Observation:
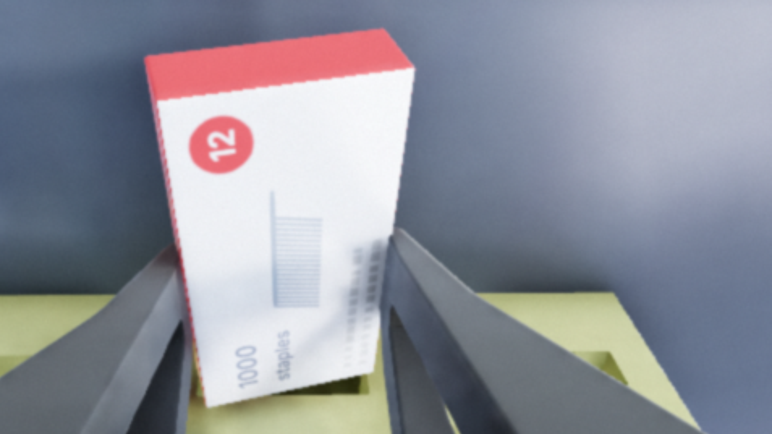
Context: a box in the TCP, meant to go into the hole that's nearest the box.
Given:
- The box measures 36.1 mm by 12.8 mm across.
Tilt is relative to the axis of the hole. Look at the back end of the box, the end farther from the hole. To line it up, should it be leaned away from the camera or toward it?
Away
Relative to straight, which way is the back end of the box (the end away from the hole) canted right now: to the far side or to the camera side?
Camera side
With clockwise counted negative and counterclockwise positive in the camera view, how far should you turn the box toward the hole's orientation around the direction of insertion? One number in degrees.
-14°
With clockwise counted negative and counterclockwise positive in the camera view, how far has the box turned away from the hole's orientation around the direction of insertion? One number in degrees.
+14°
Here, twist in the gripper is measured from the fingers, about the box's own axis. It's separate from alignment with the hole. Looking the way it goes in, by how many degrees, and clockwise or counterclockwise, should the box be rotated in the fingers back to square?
It should be rotated 14° clockwise back to square.
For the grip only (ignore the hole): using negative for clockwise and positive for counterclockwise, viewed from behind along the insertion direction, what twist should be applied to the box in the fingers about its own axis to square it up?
-14°
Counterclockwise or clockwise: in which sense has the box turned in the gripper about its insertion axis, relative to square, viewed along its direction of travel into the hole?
Counterclockwise
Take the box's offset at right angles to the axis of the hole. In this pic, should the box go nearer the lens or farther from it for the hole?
Farther
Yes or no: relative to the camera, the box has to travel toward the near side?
No
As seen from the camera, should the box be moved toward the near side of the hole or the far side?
far
